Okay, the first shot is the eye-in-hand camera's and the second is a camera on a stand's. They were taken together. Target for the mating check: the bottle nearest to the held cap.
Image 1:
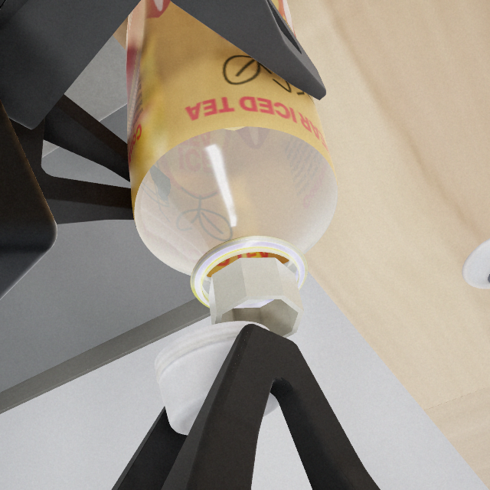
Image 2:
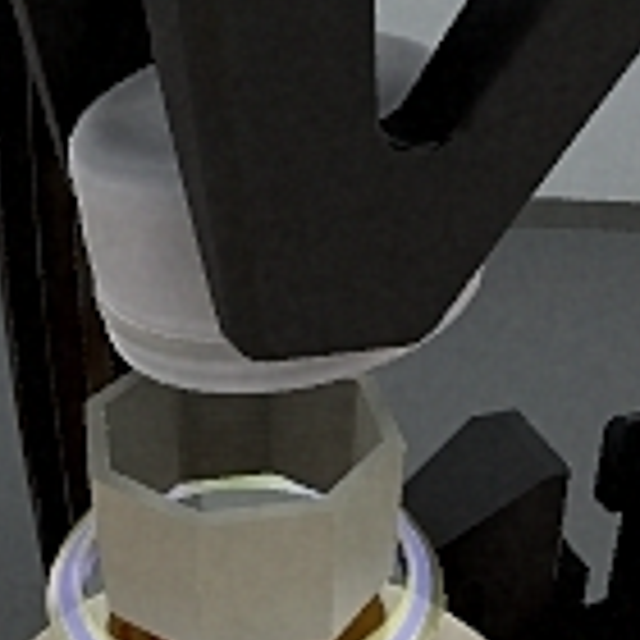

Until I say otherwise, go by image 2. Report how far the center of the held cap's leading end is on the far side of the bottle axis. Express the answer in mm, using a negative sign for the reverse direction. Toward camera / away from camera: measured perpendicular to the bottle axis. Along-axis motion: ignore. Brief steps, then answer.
Image 2: leading end at (292, 277), bottle at (240, 421)
Image 1: leading end at (214, 352), bottle at (258, 323)
Let g be the gap along the axis, d the offset away from image 2's camera, and s the offset to the right in image 2
s ≈ 3.8 mm
In image 2 it looks 11.2 mm out along the axis: 0.83 g + 0.56 d - 0.02 s = 11.2
In image 1 it looks -12.1 mm across the axis (right is positive): -0.94 d - 0.35 s = -12.1
Solving: g = 5.9 mm, d = 11.5 mm
Final answer: 11.5
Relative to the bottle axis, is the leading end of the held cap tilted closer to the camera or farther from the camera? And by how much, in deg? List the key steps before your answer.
If it were straight, the held cap would be seen about 63° from end-on
It's seen about 60° from end-on
Its rear end leans 63 - 60 = 3° closer to the camera, so its leading end points farther from the camera
Final answer: Farther, 3 degrees
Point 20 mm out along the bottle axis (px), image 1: (271, 393)
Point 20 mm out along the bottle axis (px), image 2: (242, 157)
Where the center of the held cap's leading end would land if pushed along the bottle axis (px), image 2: (290, 341)
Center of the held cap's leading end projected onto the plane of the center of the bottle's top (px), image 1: (211, 332)
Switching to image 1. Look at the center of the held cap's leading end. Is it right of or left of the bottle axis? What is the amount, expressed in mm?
Left, 12.1 mm
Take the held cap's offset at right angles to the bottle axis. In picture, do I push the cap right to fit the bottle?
Yes
